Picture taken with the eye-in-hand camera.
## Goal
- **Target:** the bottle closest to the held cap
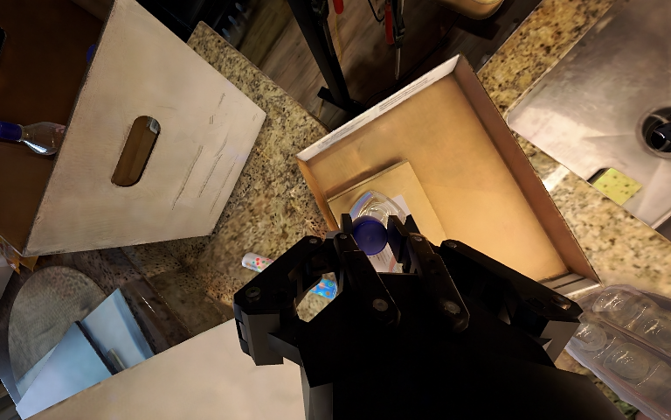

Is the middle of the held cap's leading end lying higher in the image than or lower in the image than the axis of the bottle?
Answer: lower
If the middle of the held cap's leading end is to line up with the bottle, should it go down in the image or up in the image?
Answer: up
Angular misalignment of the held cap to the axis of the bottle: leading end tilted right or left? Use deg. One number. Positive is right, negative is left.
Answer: -14
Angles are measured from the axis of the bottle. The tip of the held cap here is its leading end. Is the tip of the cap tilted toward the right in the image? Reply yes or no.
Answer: no
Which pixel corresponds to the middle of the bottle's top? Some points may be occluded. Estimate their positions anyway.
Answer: (372, 223)
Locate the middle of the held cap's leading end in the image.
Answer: (365, 231)
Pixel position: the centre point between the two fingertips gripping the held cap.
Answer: (368, 223)
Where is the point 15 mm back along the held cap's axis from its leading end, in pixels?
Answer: (368, 236)
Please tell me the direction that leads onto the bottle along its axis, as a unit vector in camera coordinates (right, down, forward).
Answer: [0.23, -0.02, 0.97]
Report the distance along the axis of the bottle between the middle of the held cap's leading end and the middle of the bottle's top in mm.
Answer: Hard to tell when looking along the axis: probably 14 to 36 mm. A side view would settle it.
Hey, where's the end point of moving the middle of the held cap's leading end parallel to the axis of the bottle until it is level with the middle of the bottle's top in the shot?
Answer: (367, 229)
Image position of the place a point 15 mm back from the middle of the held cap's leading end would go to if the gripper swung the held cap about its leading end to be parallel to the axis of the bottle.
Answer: (364, 233)
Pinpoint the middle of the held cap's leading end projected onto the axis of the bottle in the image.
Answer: (371, 225)
